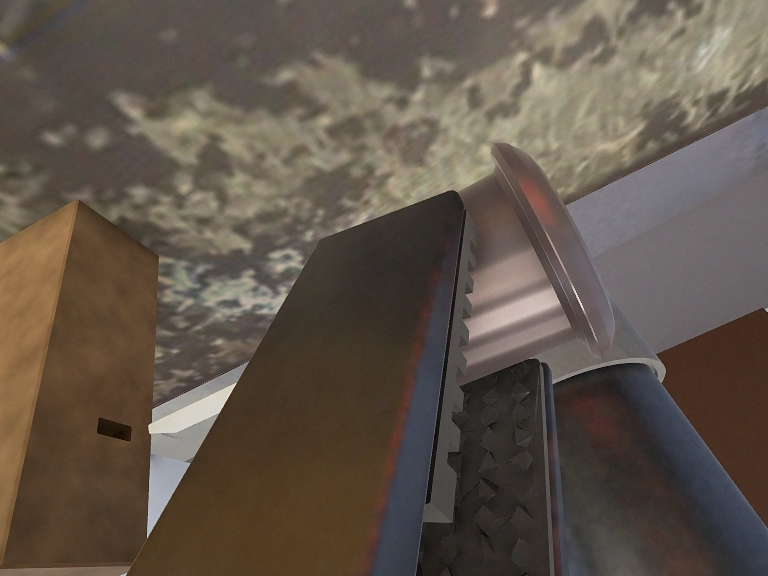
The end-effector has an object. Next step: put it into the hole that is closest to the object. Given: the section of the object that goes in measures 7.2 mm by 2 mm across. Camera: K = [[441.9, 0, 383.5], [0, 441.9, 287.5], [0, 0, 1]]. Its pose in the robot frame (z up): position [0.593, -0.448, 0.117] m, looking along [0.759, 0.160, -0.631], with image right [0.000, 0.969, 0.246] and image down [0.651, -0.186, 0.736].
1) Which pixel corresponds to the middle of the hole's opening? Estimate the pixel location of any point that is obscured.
(115, 429)
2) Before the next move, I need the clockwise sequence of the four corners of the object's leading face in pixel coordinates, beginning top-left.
(147, 424), (175, 424), (176, 432), (148, 434)
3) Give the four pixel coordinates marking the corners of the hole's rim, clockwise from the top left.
(98, 417), (131, 426), (130, 442), (96, 433)
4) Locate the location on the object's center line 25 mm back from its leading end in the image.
(248, 388)
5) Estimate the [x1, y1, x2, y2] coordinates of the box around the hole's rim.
[96, 417, 131, 442]
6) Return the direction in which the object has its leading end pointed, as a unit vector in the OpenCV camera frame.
[-0.86, 0.43, 0.29]
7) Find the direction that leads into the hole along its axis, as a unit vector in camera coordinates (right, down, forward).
[-0.89, 0.42, 0.15]
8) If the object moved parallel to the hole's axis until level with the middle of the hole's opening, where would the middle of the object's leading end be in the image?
(121, 447)
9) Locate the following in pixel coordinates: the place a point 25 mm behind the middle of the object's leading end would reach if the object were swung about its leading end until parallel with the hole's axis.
(258, 384)
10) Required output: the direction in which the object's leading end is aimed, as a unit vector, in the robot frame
[0.50, -0.86, -0.08]
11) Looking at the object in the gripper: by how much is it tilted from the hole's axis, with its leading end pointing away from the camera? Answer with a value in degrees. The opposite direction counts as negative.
9
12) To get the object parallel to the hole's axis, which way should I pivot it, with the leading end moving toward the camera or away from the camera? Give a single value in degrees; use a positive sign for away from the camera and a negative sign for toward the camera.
-9
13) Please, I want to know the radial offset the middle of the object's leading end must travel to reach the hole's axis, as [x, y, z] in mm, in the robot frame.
[-2.1, -0.9, -3.6]
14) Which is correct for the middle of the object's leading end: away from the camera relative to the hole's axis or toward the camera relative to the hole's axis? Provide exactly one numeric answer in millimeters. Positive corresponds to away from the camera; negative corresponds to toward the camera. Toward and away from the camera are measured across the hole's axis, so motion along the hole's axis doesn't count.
-0.3
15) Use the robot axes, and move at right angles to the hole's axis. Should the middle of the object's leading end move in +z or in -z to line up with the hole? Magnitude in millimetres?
-z, 3.6 mm
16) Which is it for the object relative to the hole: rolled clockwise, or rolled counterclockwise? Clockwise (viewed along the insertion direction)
counterclockwise
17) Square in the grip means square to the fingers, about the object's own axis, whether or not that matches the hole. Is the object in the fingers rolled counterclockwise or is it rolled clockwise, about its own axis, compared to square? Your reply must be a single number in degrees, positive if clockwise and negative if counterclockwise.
-31
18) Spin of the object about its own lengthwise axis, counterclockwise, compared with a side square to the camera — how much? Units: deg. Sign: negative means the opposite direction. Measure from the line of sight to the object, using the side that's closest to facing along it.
-20
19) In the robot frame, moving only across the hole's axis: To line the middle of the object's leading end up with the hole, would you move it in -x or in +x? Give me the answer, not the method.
-x
